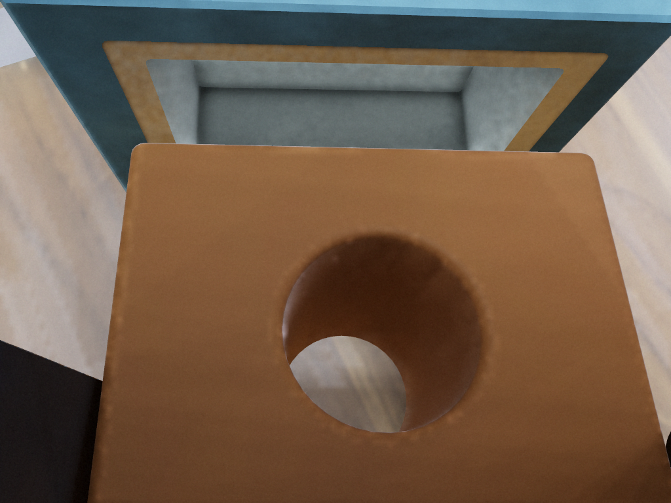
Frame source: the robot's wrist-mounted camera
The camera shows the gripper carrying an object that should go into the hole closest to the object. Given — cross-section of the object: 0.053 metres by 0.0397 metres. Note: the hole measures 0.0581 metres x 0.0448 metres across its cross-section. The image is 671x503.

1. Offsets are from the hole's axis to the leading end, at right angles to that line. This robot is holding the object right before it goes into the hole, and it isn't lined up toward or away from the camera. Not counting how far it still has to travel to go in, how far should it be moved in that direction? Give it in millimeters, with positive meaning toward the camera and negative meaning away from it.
-11.9 mm
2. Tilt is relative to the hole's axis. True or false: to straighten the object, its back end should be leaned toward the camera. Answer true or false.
false
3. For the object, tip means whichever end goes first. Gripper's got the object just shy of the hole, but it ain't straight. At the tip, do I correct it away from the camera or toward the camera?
Toward
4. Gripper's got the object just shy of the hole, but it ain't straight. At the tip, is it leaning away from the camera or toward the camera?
Away
